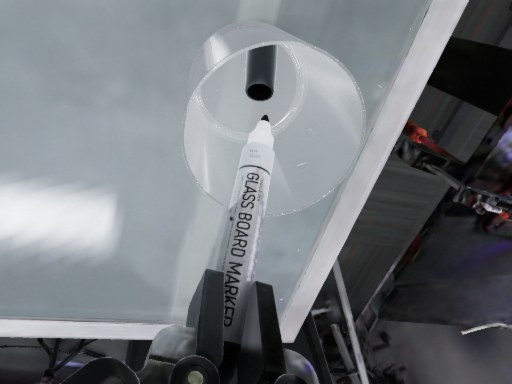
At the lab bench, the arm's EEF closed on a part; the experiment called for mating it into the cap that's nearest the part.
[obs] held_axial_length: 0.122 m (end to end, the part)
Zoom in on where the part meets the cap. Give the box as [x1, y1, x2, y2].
[210, 50, 320, 160]
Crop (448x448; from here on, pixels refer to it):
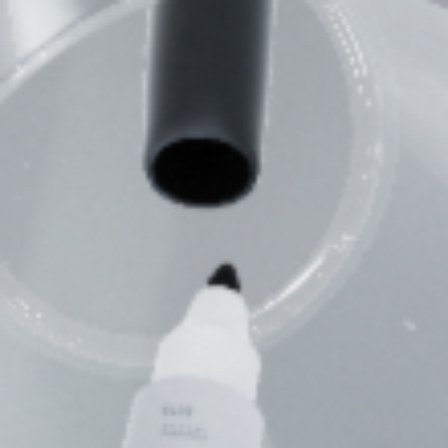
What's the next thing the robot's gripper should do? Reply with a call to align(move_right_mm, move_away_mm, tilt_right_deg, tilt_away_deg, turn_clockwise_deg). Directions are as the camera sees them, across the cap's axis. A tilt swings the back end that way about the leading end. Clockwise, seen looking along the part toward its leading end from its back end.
align(-4.1, 2.4, 6, 6, 0)
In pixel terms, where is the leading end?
(227, 266)
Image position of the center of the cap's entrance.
(201, 172)
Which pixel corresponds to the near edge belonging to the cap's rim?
(202, 137)
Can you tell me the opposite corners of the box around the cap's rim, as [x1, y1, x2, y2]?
[151, 137, 251, 204]
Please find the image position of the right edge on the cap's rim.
(251, 174)
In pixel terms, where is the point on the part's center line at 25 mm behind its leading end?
(196, 423)
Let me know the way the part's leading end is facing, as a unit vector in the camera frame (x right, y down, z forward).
[0.16, -0.86, 0.49]
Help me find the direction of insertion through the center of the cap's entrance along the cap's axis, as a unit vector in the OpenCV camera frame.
[0.06, -0.92, 0.39]
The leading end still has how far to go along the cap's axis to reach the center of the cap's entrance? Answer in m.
0.017 m
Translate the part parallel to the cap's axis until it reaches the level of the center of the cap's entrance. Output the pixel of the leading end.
(233, 161)
